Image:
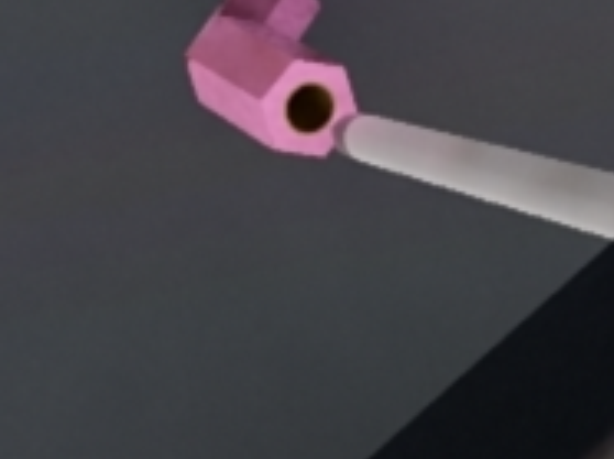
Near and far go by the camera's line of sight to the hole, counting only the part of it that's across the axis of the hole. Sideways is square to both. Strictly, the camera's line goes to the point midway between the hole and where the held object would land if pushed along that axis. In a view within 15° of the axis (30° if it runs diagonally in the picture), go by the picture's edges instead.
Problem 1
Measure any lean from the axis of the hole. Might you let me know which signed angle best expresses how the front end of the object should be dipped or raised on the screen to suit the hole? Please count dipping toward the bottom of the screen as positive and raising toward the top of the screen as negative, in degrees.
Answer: -3°
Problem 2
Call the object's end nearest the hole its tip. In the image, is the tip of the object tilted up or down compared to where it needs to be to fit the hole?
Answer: down
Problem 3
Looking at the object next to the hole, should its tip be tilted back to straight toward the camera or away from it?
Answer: Its tip should be tilted back toward the camera.
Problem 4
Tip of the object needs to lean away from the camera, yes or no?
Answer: No
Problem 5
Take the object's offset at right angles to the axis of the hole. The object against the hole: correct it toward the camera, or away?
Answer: away
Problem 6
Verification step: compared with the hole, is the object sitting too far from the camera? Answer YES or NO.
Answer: NO
